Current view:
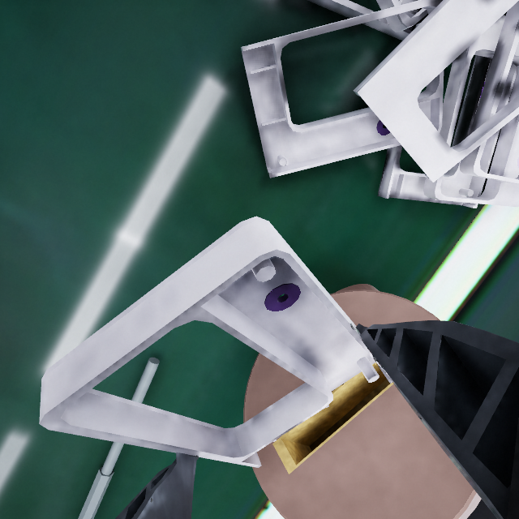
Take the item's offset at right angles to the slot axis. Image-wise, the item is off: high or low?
Low

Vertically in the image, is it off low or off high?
Low

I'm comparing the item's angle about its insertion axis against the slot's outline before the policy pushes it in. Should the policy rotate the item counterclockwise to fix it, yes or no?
Yes.

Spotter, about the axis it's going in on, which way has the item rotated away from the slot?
Clockwise

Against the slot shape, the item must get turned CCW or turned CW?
CCW

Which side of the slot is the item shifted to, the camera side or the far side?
The far side, 3.3 mm.

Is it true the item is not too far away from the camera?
No
